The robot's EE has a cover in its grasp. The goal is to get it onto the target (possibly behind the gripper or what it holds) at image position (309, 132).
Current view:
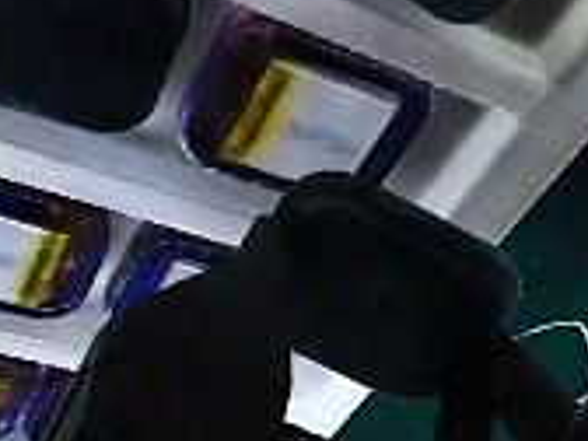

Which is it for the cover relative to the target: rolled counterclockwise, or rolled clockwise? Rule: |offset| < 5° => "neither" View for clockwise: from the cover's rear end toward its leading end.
neither

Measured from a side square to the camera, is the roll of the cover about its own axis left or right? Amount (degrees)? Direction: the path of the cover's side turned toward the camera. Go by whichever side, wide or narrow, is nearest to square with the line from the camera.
right, 24°

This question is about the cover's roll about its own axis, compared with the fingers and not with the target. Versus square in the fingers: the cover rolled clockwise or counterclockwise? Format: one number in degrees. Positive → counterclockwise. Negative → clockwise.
1

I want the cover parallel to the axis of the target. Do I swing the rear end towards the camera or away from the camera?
away

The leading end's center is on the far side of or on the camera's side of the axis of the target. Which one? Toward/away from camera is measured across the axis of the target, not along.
far side

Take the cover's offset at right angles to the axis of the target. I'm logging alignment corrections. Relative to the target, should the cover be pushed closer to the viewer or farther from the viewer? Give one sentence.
It should be pushed closer to the viewer.

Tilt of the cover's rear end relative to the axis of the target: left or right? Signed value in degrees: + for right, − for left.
-10

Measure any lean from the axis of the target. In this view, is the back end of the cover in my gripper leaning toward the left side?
Yes

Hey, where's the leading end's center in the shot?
(373,291)

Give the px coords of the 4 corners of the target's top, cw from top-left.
(272,57), (404,105), (340,198), (216,159)

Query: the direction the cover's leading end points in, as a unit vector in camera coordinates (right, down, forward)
[0.13, -0.54, 0.83]

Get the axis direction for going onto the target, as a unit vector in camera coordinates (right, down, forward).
[-0.10, -0.73, 0.68]

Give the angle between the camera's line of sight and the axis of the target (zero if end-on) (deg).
39°

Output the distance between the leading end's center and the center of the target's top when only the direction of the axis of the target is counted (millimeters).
38 mm

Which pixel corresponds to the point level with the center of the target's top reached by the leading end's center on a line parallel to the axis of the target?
(345,155)
